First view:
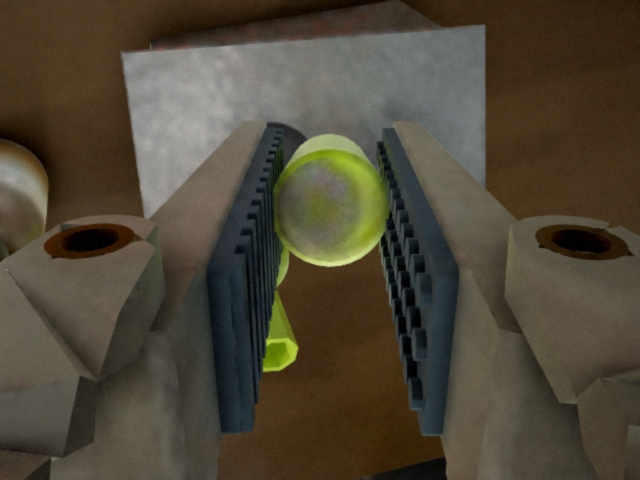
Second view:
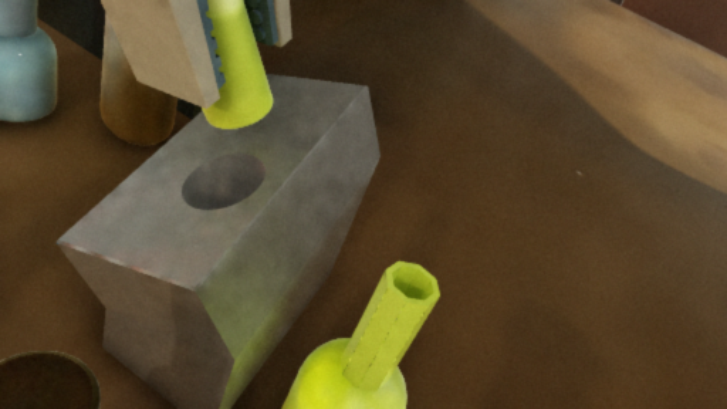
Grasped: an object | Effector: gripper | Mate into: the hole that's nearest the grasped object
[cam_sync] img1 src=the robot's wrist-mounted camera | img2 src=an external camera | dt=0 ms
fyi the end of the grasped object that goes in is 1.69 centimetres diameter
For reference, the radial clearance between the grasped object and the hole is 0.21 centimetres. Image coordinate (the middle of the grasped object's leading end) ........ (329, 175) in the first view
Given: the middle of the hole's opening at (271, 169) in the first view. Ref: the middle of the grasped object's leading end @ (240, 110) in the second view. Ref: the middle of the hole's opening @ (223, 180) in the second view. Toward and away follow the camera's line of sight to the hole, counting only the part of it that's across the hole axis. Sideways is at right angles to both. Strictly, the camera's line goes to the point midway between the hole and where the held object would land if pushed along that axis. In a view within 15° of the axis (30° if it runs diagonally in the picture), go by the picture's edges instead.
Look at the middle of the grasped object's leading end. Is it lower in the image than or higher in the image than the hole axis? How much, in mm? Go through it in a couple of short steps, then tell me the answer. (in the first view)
Leading end at (329, 175), hole at (271, 169)
Gap along the axis ≈ 12.0 mm
Pushed straight in, it lands at (328, 168)
Its miss has a component of 1.4 px toward the top of the picture
Scale that way ≈ 4.46 px/mm
Offset = 1.4 / 4.46 = 0.3 mm
Answer: higher, 0.3 mm
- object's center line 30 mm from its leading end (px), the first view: (329, 202)
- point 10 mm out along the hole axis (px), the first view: (267, 175)
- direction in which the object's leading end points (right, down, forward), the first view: [0.01, -0.25, 0.97]
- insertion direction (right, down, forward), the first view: [0.01, -0.24, 0.97]
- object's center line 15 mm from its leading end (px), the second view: (220, 55)
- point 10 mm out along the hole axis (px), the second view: (209, 147)
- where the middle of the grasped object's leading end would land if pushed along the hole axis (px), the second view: (254, 149)
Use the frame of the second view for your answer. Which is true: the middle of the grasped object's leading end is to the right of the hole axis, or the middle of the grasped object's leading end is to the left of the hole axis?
right
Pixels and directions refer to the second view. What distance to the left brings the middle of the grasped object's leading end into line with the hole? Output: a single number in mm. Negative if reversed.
10.0
